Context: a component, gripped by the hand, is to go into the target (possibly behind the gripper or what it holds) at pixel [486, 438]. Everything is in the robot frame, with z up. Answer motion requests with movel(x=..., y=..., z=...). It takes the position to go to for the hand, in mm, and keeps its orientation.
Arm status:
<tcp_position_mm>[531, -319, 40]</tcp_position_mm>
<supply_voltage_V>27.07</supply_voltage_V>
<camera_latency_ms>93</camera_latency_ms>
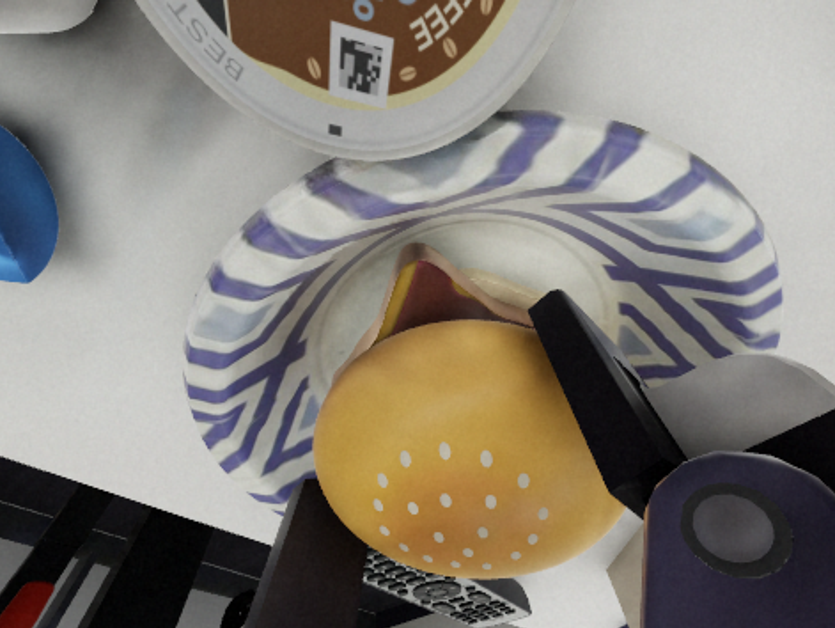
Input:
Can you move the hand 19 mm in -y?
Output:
movel(x=531, y=-338, z=40)
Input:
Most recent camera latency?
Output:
93 ms
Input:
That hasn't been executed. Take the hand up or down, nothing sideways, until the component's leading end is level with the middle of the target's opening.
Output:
movel(x=531, y=-319, z=31)
